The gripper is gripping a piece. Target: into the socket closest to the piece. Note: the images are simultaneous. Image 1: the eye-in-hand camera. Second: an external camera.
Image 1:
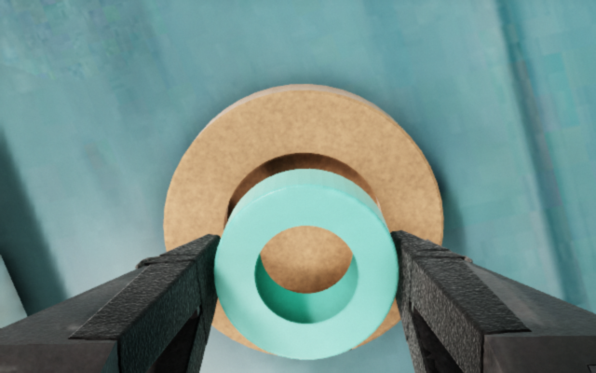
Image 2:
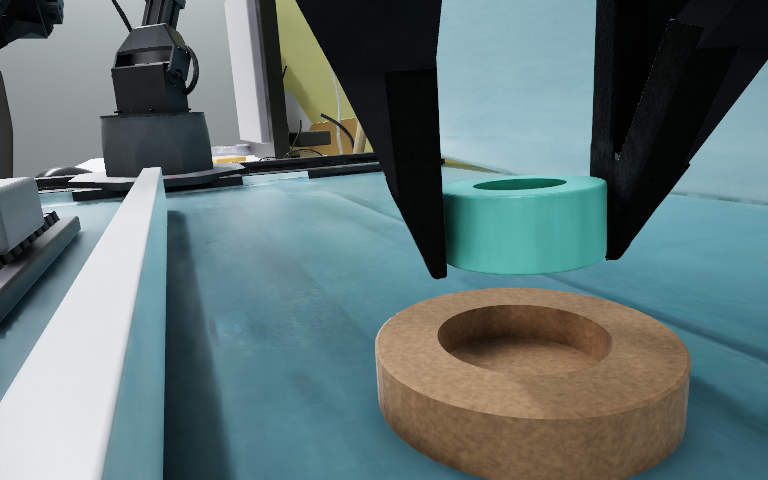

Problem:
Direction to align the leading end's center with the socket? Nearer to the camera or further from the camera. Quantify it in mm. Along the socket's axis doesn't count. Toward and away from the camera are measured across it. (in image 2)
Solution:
2.3 mm nearer

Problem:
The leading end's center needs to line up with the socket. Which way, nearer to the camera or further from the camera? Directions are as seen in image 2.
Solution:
Nearer
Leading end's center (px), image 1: (306, 249)
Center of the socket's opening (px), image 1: (303, 231)
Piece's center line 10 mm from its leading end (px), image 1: (306, 262)
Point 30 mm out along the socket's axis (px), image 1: (305, 268)
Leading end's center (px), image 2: (520, 253)
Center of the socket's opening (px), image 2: (521, 334)
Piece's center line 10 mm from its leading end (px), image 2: (519, 217)
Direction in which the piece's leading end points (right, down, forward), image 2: [0.08, 0.97, 0.21]
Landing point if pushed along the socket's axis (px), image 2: (520, 330)
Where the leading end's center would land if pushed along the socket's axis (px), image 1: (305, 223)

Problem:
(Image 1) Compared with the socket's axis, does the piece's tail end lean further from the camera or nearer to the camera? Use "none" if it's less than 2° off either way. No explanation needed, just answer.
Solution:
none

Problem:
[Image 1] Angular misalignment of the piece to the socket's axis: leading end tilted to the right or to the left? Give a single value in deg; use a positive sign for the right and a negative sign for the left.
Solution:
1

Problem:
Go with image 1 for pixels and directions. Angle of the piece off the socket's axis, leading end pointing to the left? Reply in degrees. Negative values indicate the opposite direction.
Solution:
-1
